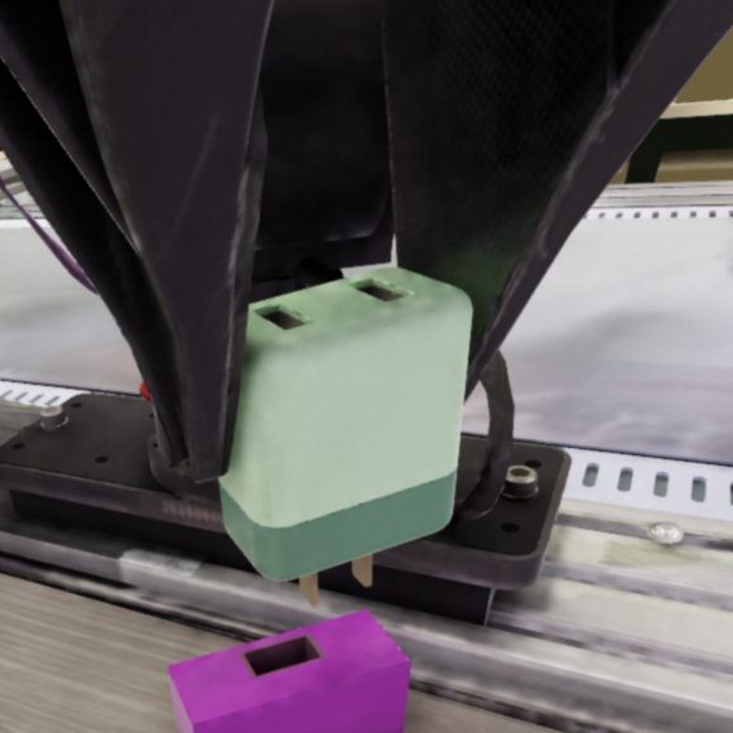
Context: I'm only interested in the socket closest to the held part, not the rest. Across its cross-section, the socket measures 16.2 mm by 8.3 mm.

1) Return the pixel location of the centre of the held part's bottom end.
(335, 589)

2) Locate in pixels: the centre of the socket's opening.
(281, 655)

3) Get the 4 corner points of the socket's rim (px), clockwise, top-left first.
(243, 653), (306, 635), (321, 657), (256, 676)

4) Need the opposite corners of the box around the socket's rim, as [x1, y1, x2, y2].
[243, 635, 321, 676]

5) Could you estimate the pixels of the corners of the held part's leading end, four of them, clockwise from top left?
(299, 591), (357, 572), (372, 587), (312, 607)

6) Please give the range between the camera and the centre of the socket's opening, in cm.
17.8 cm

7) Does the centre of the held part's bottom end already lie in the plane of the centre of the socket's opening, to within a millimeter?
No

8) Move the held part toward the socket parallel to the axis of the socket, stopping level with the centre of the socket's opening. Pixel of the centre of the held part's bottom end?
(333, 656)

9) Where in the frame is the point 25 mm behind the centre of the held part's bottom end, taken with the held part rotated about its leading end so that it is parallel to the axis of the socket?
(338, 489)

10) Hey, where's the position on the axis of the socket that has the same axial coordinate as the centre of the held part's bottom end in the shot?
(280, 589)

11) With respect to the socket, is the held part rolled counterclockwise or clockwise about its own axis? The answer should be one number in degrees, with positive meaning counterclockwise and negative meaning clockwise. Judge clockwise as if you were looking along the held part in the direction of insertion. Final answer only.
2

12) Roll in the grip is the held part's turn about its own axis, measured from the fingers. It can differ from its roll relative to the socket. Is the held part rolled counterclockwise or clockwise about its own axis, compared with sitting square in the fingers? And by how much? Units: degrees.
0°

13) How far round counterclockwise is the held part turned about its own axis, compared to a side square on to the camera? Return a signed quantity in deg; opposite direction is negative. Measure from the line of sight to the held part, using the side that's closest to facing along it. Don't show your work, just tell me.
28

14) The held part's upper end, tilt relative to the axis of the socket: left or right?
Left

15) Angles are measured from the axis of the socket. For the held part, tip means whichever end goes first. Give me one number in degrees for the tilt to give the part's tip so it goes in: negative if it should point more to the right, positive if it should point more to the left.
+2°

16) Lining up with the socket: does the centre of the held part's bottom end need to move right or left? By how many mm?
Left, 12.0 mm
